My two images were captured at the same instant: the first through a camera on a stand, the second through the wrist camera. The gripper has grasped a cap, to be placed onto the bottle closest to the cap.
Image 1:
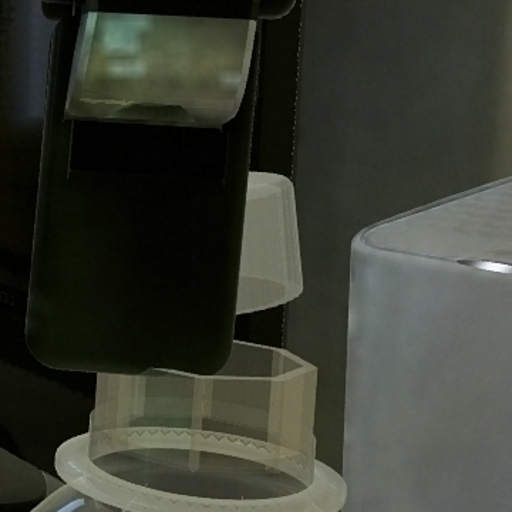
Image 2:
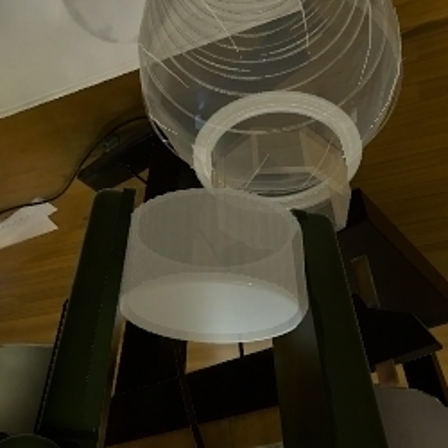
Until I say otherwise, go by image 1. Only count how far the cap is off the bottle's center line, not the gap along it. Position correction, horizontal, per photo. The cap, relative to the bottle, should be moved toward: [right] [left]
Right
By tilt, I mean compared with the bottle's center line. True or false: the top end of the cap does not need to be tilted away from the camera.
False
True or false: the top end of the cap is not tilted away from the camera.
True
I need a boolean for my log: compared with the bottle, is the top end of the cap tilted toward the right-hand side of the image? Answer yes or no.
no
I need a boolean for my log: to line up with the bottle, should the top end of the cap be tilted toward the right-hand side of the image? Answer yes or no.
yes
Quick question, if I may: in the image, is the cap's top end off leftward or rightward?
It is off 8° leftward.
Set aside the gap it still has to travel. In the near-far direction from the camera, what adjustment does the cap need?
Move it nearer the camera.
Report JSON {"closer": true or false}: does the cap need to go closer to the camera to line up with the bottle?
{"closer": true}
